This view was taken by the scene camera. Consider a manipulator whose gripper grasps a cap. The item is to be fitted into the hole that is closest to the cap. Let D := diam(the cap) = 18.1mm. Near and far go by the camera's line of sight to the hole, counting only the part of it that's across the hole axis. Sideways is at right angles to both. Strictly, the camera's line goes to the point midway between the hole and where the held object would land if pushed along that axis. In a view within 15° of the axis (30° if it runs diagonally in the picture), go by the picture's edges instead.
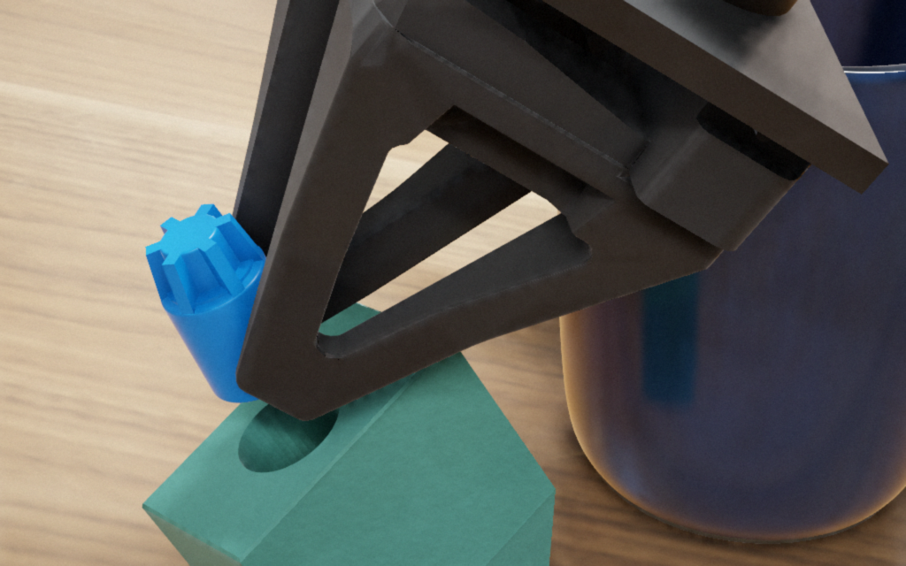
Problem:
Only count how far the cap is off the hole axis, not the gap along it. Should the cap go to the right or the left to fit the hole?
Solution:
It should go to the left.

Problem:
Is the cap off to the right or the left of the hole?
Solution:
It's off to the right.

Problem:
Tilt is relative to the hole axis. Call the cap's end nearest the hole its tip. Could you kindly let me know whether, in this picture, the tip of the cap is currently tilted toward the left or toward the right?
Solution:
The tip is tilted toward the left.

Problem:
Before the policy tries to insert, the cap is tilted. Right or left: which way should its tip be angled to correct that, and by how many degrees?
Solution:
Right, 6.5 degrees
